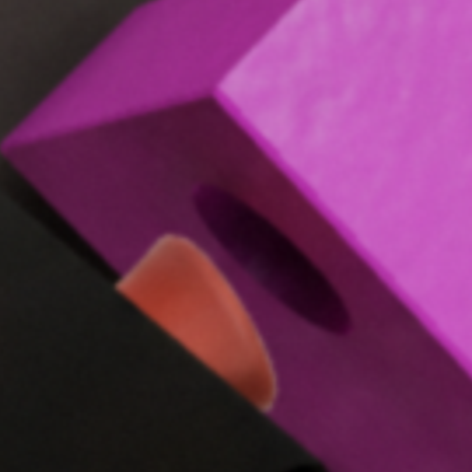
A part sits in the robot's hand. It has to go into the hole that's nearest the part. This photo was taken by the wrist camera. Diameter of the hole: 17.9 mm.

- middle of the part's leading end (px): (224, 318)
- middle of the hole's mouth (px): (270, 260)
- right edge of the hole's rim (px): (349, 333)
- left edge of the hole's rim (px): (191, 186)
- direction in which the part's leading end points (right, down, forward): [0.83, -0.50, 0.24]
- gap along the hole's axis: 7.1 mm
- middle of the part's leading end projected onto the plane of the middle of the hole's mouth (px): (281, 256)
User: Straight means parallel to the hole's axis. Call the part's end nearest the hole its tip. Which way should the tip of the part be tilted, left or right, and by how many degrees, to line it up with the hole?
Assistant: Left, 15.6 degrees
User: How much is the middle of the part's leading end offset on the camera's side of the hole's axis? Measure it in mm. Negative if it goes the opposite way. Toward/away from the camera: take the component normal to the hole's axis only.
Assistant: +3.4
